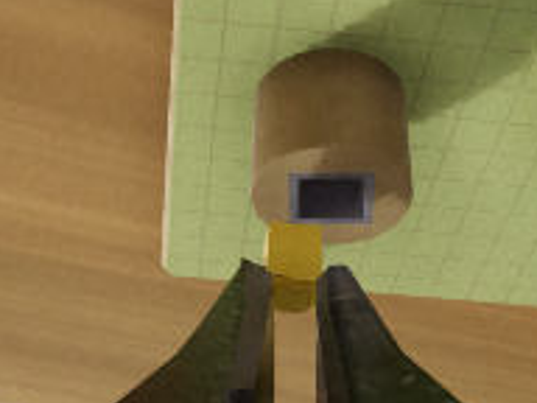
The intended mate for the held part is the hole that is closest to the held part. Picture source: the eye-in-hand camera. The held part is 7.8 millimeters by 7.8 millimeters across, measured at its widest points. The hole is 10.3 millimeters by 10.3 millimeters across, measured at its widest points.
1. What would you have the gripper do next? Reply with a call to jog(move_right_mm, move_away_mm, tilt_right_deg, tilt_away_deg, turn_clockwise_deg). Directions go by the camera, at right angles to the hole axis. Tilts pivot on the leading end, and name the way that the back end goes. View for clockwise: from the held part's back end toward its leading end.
jog(6.0, -2.0, 0, 1, -9)

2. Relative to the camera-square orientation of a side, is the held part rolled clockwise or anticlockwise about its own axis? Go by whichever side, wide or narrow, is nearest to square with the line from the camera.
clockwise

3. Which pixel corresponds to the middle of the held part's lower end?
(291, 239)

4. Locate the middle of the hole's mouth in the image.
(331, 199)

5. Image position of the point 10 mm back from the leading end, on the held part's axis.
(291, 295)

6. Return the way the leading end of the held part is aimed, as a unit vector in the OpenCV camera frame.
[0.02, -0.76, 0.65]

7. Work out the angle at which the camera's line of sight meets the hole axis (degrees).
53

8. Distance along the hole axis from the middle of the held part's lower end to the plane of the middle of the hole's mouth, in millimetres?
6.1 mm

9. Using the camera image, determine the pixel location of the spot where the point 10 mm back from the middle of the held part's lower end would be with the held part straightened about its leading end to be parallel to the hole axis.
(290, 295)

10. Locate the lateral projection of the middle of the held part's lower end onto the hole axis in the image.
(331, 231)

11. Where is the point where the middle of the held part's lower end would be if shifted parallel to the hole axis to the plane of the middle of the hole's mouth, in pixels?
(292, 207)
